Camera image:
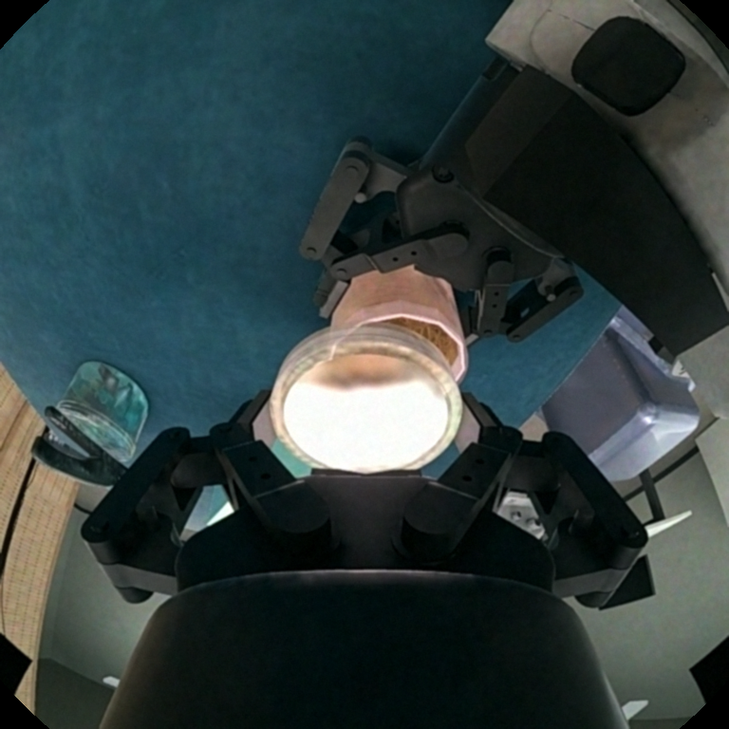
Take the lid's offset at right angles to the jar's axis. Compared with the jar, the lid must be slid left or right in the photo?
Right
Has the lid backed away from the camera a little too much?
No
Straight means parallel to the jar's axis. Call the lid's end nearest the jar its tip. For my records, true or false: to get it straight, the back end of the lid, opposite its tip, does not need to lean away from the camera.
False
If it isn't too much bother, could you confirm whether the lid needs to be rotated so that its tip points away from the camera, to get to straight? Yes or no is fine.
No
